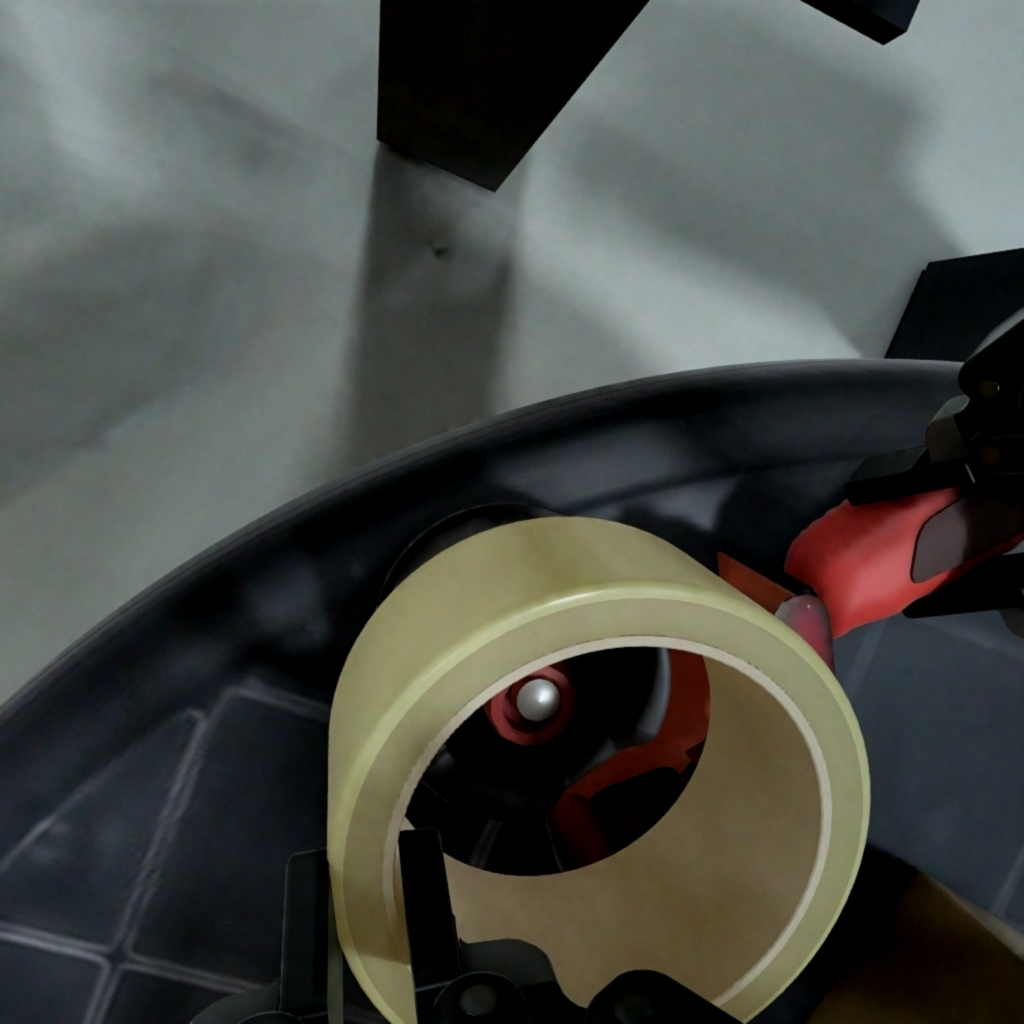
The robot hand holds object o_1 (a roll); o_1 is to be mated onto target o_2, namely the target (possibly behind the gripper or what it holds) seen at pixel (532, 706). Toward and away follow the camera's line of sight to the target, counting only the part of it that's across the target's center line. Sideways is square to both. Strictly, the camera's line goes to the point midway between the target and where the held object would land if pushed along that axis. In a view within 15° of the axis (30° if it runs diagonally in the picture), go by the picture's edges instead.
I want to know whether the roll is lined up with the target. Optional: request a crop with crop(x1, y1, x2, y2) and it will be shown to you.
crop(310, 444, 890, 1024)
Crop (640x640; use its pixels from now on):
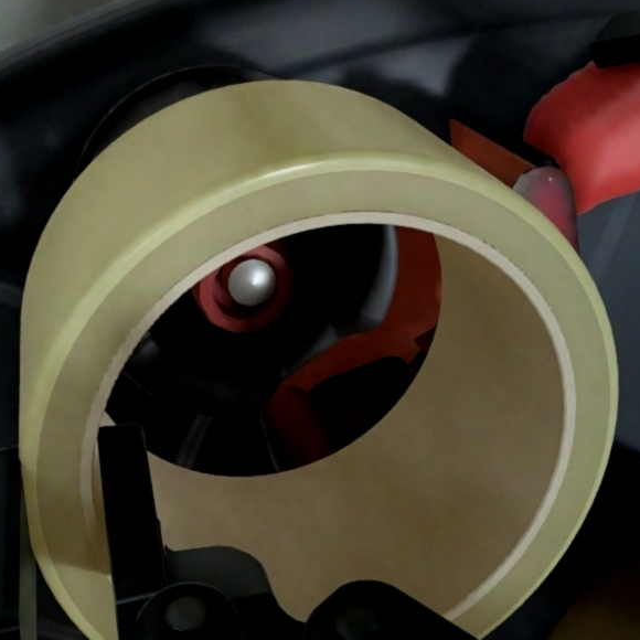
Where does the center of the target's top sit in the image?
(245, 289)
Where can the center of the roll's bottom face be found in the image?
(266, 311)
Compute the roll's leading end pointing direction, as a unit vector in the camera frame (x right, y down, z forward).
[-0.19, -0.23, 0.95]
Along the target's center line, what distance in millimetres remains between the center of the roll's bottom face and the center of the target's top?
23 mm
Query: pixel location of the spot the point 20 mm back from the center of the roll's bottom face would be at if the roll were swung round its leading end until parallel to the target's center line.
(288, 356)
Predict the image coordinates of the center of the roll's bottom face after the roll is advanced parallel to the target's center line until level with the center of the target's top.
(245, 268)
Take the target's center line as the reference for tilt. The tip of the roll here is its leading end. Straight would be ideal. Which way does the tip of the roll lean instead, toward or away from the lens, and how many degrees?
Toward the lens, 3°
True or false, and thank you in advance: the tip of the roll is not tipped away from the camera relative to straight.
True
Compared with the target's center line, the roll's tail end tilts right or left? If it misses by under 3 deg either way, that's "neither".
neither
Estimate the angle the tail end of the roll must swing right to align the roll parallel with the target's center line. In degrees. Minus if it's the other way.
-1
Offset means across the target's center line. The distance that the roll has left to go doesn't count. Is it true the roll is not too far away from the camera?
Yes
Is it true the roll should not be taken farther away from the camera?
No
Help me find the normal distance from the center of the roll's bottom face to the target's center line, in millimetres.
5 mm
